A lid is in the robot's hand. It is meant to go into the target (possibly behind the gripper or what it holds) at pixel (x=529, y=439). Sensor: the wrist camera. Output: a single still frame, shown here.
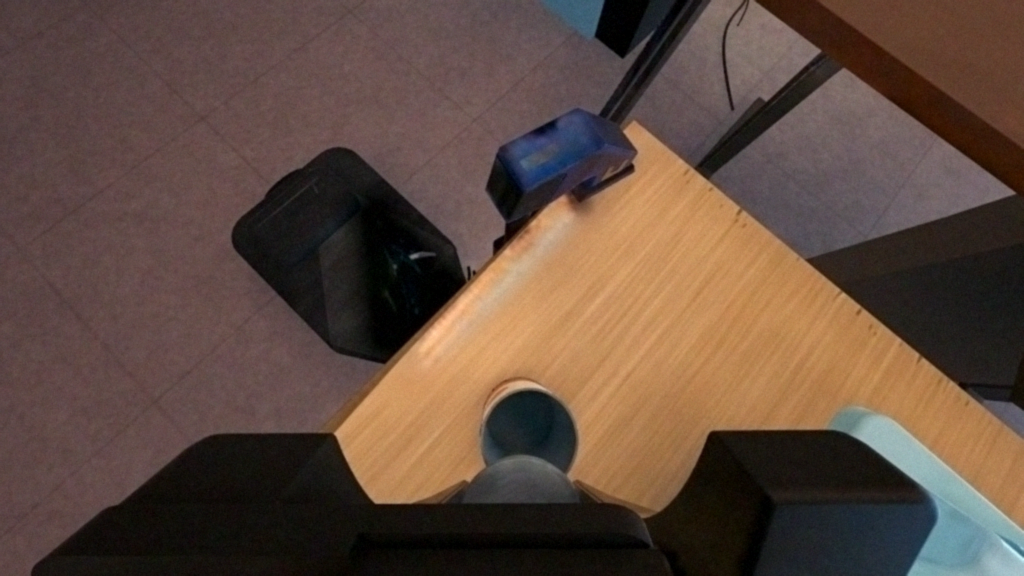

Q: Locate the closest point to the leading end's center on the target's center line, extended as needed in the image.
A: (533,447)
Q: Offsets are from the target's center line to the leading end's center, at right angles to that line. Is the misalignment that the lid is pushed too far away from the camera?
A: Yes
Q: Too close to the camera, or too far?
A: Too far.
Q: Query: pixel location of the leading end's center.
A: (520,503)
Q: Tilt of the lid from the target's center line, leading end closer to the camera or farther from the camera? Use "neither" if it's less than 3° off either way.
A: Closer
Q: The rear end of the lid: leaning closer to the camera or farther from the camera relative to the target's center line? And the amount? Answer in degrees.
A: Farther, 16°
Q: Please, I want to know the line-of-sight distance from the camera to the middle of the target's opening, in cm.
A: 16.1 cm
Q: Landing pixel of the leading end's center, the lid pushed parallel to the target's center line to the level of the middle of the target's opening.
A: (518,490)
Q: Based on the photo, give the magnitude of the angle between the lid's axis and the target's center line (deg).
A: 18°
